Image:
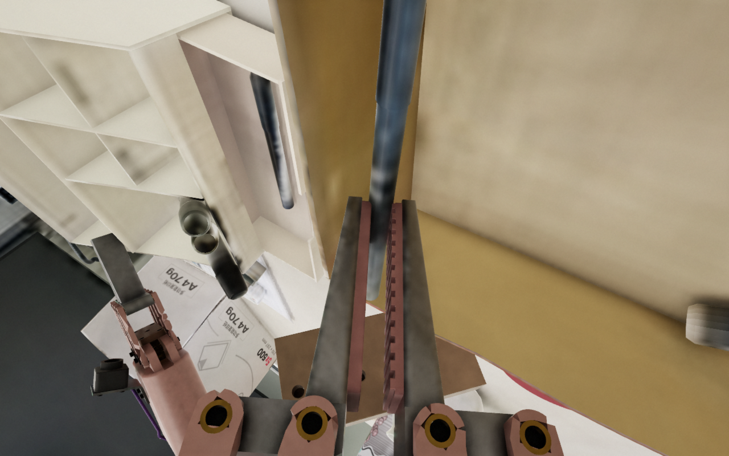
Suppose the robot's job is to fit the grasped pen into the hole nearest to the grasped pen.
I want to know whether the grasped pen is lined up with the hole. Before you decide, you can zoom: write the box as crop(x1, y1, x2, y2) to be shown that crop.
crop(260, 220, 460, 420)
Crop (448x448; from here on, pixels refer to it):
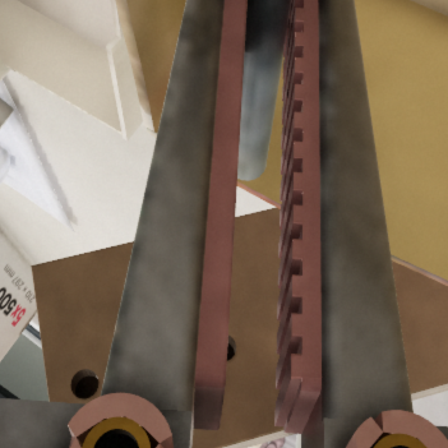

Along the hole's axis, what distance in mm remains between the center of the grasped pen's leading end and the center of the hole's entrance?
Hard to tell when looking along the axis: probably 108 to 138 mm. A side view would help.

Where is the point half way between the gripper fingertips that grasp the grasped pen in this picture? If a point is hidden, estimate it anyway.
x=267, y=12

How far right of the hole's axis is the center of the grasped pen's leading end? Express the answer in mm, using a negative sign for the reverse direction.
+0.7

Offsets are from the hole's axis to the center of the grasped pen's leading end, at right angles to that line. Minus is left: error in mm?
0.7 mm

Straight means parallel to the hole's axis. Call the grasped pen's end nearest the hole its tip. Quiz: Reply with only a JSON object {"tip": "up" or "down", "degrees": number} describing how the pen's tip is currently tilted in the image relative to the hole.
{"tip": "down", "degrees": 7}

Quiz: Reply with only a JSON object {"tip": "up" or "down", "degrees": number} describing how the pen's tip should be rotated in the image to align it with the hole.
{"tip": "up", "degrees": 7}

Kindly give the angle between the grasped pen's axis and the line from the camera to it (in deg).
30 degrees

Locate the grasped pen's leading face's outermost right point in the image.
x=266, y=165

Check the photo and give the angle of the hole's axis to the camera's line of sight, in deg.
11 degrees

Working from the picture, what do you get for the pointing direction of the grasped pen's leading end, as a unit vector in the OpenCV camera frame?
[-0.05, 0.63, 0.77]

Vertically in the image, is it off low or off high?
High

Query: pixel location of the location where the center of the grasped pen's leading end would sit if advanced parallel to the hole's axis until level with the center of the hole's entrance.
x=225, y=317

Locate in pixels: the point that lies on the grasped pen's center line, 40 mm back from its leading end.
x=261, y=38

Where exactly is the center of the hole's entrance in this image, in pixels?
x=222, y=347

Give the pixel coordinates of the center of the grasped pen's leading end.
x=245, y=165

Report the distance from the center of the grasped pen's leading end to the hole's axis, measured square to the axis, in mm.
9.0 mm
